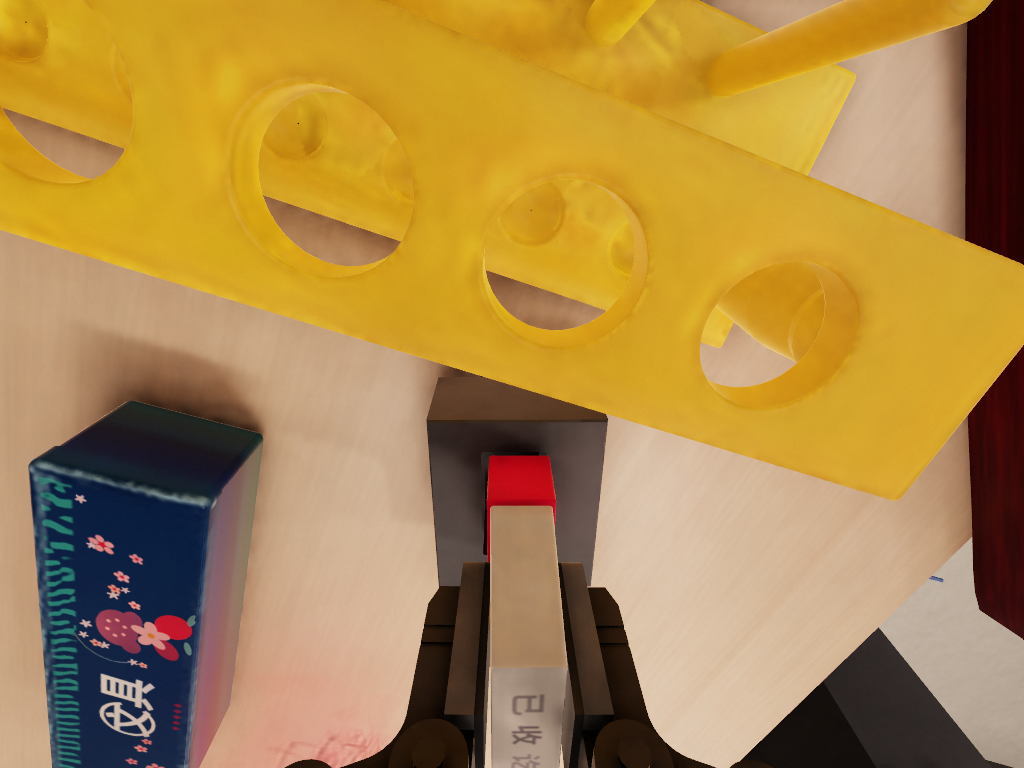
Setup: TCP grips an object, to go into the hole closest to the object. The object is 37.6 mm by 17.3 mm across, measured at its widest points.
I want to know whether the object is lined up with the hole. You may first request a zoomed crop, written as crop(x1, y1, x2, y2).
crop(250, 248, 770, 768)
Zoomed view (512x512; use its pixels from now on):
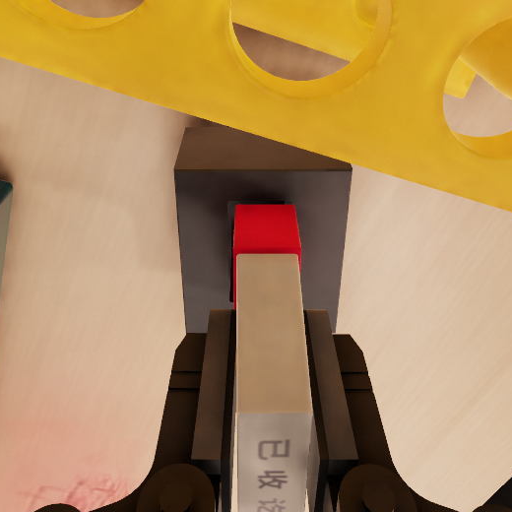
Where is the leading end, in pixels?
[264, 256]
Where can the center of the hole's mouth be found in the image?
[259, 254]
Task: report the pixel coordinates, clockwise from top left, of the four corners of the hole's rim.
[227, 201], [292, 200], [287, 301], [229, 302]
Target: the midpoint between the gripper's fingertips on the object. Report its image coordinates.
[268, 360]
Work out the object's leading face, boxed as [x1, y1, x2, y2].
[235, 203, 294, 303]
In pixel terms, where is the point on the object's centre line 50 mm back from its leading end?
[270, 405]
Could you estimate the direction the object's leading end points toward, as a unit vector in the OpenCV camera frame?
[-0.01, -0.40, 0.92]
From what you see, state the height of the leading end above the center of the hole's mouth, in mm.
4 mm
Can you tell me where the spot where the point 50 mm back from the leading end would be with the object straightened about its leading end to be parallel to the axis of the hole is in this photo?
[271, 409]
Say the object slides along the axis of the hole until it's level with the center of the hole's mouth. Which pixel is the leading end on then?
[263, 248]
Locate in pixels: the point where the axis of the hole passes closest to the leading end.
[259, 262]
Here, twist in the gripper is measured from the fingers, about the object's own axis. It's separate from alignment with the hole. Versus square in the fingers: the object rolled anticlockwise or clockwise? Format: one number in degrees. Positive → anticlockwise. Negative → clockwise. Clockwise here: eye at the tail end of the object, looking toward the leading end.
1
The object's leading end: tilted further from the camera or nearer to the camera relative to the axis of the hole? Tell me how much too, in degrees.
Further, 1°
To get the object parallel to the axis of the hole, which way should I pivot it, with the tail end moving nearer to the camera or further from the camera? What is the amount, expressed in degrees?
Further, 1°
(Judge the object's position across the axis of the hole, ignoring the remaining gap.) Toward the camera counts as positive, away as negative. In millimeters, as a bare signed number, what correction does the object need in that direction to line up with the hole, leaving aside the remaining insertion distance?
-2
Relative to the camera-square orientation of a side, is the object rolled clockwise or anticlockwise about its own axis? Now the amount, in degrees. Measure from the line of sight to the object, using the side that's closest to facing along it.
Clockwise, 3°
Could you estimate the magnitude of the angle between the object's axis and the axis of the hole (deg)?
1°
